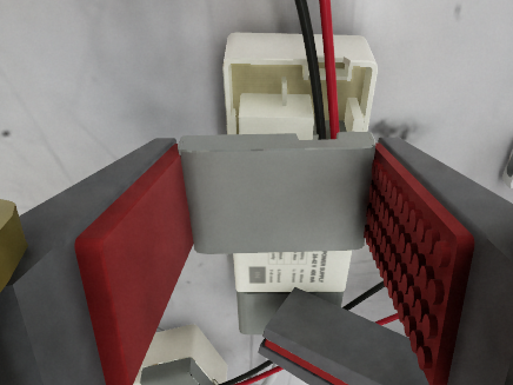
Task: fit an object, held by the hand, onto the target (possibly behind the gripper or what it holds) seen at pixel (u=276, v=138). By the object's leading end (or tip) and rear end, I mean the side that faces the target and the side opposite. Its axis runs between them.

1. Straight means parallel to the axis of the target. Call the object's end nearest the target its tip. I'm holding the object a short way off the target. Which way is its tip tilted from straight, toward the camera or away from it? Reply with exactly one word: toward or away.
away
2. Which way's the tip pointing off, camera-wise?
Away from the camera.
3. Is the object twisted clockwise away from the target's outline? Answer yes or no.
No
